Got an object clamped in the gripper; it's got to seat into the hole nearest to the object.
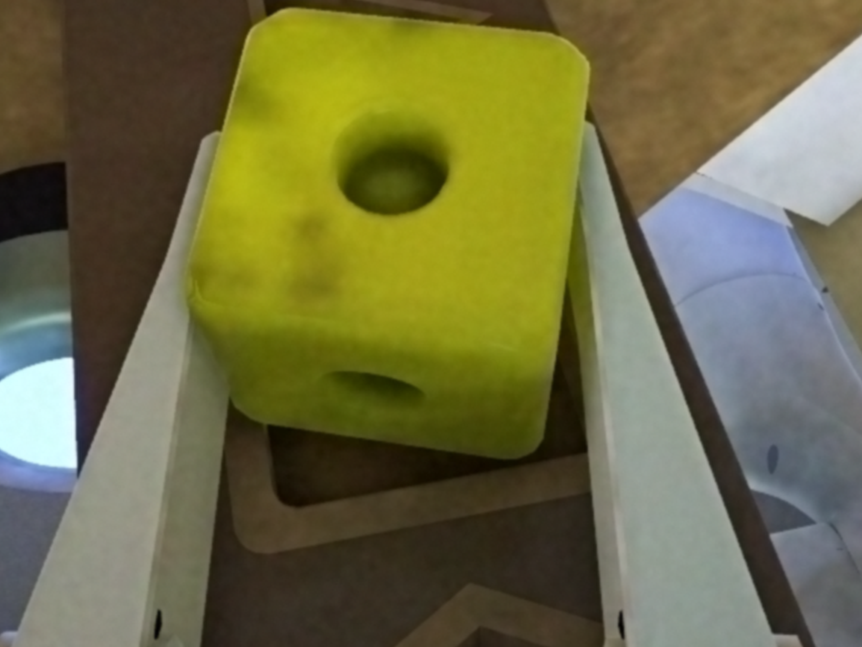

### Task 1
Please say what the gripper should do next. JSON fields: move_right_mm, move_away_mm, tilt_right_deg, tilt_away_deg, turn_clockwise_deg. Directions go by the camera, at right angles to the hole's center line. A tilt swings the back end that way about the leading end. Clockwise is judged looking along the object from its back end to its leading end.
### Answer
{"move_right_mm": 0.1, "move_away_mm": -0.3, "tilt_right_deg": 1, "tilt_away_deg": 13, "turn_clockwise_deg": -21}

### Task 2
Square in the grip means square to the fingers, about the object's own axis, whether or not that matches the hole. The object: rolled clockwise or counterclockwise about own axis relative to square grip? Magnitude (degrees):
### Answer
9.2° clockwise
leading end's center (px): (407, 306)
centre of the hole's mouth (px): (410, 341)
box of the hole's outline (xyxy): [236, 197, 611, 512]
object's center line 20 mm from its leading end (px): (399, 229)
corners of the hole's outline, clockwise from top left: (236, 249), (524, 197), (611, 448), (275, 512)
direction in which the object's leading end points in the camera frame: [0.08, 0.46, 0.89]
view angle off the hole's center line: 34.6°
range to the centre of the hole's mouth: 15.7 cm
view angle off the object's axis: 23.5°
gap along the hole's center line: 6.9 mm
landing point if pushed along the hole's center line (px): (409, 339)
